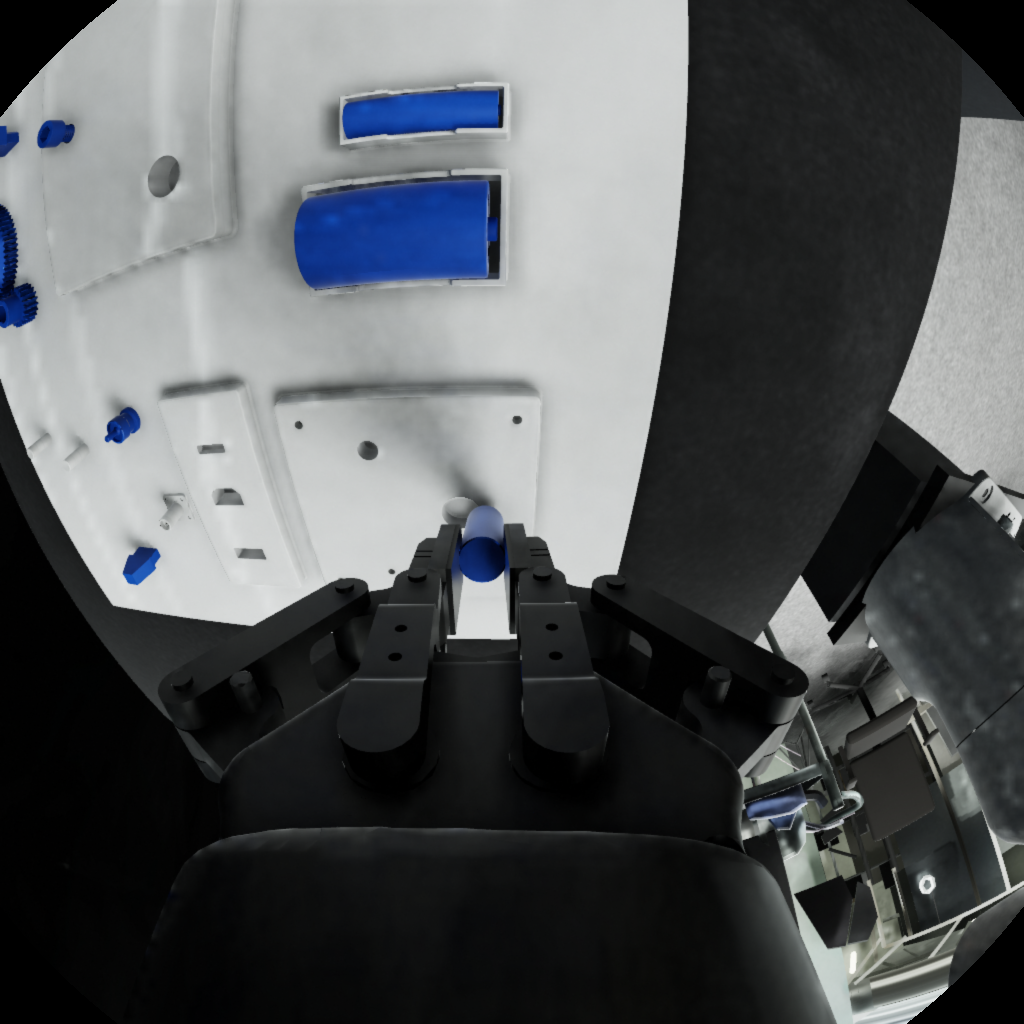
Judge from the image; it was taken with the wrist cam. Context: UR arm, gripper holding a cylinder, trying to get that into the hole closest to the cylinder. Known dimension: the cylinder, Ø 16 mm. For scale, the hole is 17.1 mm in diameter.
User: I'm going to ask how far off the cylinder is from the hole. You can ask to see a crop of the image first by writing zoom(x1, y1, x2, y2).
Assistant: zoom(390, 460, 600, 670)
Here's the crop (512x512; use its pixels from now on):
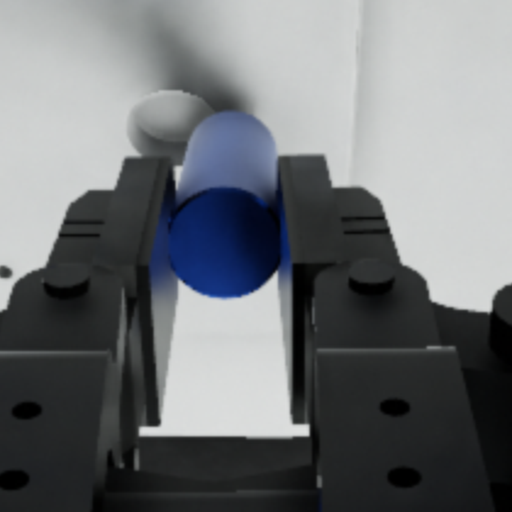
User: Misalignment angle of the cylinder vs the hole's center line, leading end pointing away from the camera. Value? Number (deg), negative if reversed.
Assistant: +24
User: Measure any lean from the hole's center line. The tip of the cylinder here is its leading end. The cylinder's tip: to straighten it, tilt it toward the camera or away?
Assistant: Toward, by 24°.
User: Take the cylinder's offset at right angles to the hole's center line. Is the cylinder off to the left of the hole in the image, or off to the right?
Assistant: It's off to the right.
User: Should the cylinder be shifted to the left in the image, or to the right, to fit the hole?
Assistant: It should be shifted to the left.
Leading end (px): (232, 154)
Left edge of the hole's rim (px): (125, 125)
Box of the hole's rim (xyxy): [125, 90, 220, 166]
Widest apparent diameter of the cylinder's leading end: 90 px
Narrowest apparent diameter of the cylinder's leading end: 87 px
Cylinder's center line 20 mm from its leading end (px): (229, 185)
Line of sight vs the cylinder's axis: 14 degrees
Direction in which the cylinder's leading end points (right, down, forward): [-0.04, -0.22, 0.97]
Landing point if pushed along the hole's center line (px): (233, 132)
